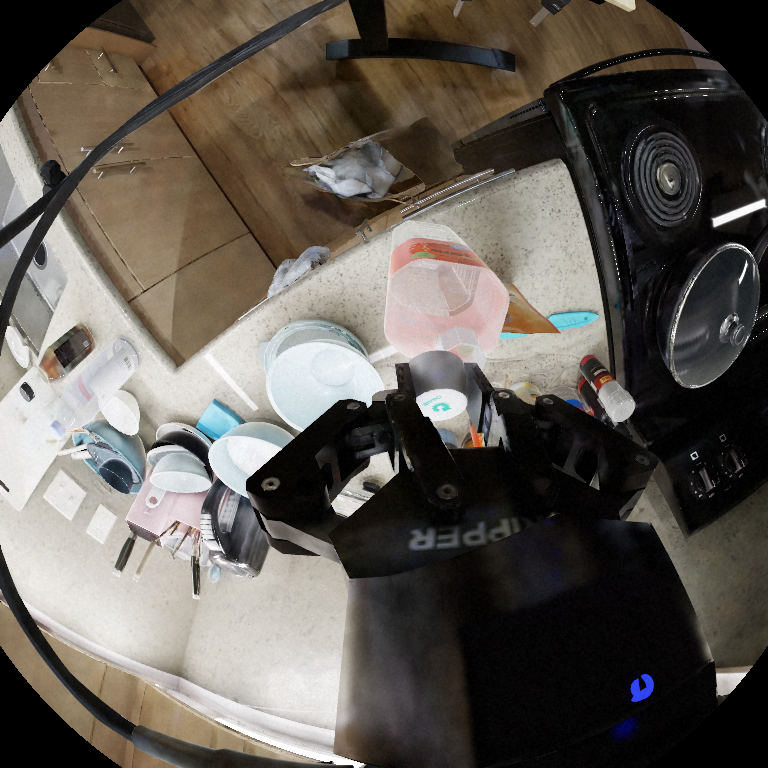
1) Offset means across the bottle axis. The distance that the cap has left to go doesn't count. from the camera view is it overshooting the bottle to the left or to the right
to the left
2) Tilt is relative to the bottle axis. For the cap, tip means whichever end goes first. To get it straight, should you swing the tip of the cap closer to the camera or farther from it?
farther
